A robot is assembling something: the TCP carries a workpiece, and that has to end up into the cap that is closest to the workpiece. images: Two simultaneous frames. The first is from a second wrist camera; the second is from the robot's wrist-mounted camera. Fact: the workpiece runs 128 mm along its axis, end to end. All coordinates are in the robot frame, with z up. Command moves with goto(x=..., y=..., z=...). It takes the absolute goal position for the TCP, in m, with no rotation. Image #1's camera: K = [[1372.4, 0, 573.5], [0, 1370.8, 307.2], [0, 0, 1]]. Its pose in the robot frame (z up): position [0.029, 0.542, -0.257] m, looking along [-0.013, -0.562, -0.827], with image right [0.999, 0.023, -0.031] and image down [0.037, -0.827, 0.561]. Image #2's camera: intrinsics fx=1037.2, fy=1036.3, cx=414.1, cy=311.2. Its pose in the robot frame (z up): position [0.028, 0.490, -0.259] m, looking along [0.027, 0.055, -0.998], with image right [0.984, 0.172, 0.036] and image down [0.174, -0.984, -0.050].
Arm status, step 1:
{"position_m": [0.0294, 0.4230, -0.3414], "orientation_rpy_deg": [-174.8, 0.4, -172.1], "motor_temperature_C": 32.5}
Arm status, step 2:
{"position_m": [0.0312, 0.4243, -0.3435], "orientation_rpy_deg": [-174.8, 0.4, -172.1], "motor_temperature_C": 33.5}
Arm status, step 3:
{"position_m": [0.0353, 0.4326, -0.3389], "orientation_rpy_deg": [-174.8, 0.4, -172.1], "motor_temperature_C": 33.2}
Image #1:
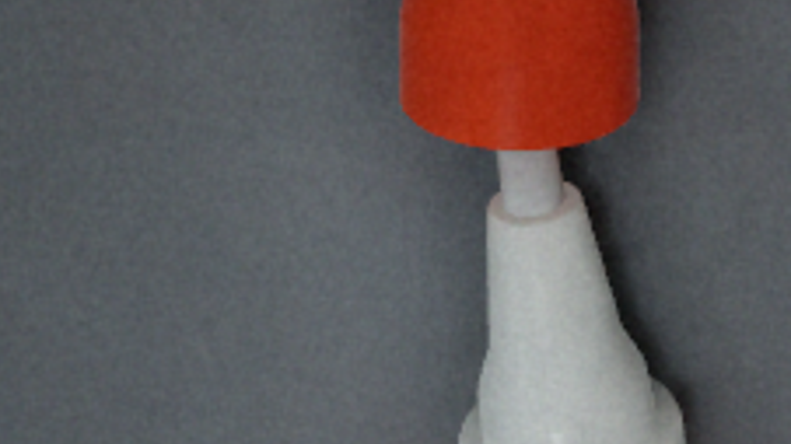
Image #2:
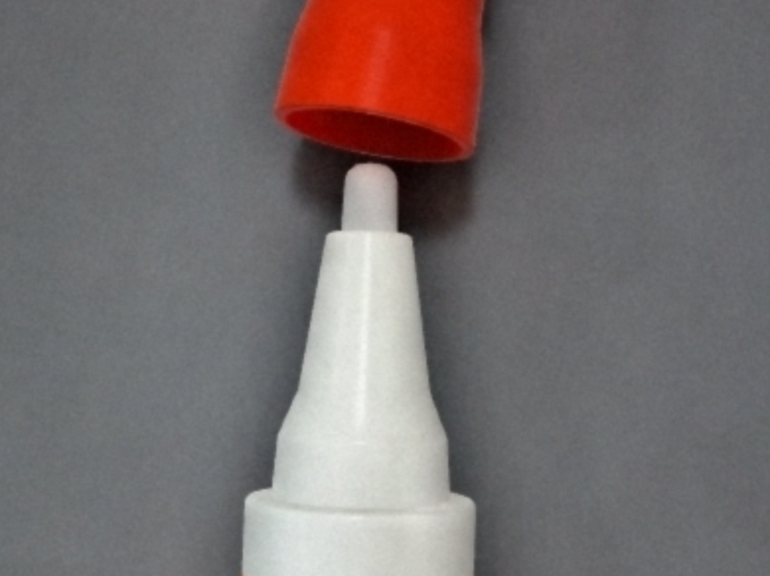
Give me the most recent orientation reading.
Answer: [-174.8, 0.4, -172.1]
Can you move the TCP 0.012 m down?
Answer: goto(x=0.0353, y=0.4326, z=-0.3509)
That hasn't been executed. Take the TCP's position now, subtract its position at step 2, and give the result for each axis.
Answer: [0.0041, 0.0083, 0.0046]
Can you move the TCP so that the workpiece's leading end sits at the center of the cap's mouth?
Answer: goto(x=0.0351, y=0.4348, z=-0.3391)
